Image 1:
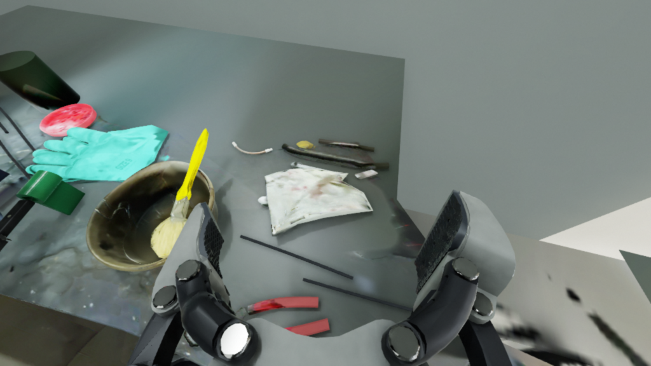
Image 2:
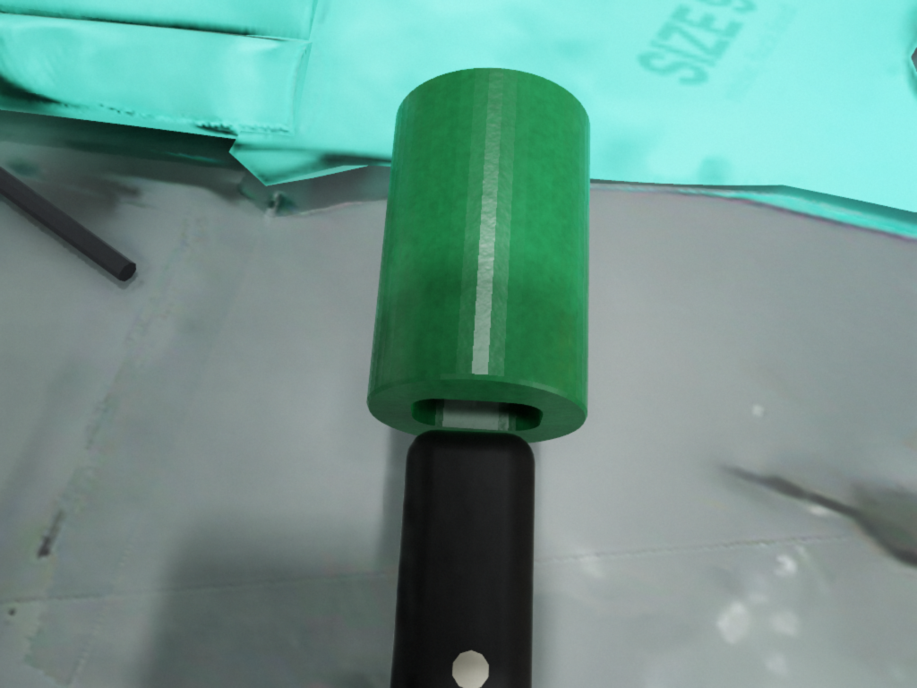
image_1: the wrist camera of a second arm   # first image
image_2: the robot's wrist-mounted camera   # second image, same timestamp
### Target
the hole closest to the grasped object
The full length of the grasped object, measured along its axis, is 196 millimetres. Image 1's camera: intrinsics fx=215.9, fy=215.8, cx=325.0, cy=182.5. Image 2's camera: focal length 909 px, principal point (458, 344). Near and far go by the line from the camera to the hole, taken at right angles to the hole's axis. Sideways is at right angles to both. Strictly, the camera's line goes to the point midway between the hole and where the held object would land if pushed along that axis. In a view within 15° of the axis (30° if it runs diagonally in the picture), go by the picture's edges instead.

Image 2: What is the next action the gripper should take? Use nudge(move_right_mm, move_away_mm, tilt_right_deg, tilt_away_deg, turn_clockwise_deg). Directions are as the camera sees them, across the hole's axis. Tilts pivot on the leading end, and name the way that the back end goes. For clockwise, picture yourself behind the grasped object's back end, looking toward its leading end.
nudge(0.5, -0.1, -1, 1, 0)
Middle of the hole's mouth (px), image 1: (30, 198)
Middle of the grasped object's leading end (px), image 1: (28, 200)
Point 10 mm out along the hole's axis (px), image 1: (25, 204)
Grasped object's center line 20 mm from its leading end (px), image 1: (18, 211)
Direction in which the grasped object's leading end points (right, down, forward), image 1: [0.00, -0.83, 0.56]
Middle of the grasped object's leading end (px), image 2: (471, 436)
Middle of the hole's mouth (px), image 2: (476, 415)
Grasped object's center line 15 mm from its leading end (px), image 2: (466, 548)
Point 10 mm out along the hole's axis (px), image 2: (472, 487)
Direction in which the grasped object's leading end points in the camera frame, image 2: [0.05, -0.92, 0.38]
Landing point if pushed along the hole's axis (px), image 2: (472, 415)
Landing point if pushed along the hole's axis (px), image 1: (29, 198)
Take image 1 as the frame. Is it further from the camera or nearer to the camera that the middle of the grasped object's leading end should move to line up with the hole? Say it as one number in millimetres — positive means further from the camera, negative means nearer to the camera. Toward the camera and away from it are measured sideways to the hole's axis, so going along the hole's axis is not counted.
0
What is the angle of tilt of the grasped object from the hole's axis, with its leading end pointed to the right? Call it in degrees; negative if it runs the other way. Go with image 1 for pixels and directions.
0
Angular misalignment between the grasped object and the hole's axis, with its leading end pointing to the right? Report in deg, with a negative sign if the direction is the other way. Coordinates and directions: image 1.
0
